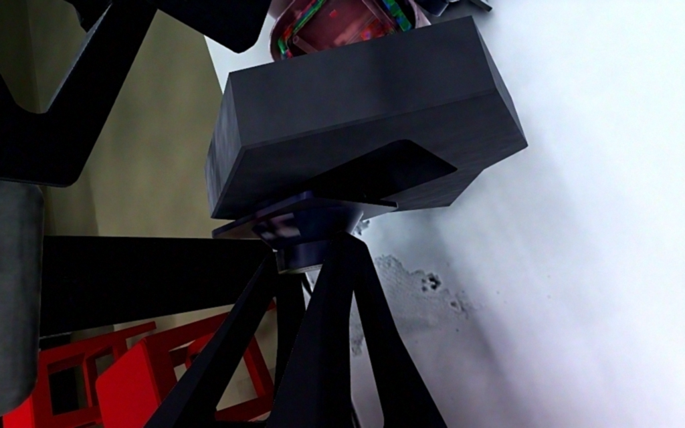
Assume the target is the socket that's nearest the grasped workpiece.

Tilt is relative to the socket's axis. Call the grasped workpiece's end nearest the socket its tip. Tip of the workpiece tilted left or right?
Right
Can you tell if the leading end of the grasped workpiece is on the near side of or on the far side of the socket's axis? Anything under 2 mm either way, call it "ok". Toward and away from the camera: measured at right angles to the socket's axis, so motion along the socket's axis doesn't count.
Far side
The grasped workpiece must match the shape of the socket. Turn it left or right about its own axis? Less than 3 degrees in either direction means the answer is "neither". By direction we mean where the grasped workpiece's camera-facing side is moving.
Right
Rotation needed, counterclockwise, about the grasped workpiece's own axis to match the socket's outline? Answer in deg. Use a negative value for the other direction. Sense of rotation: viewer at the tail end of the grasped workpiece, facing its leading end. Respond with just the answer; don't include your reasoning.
-5.0
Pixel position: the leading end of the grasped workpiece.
(305, 205)
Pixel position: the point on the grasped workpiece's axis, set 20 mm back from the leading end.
(314, 255)
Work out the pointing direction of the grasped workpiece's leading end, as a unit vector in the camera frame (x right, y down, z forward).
[-0.18, -0.96, 0.20]
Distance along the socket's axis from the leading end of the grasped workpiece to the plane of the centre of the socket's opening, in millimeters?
1 mm
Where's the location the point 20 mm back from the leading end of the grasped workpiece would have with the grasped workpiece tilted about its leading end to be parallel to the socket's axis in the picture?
(315, 255)
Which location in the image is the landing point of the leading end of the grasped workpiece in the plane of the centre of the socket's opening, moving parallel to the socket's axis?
(305, 203)
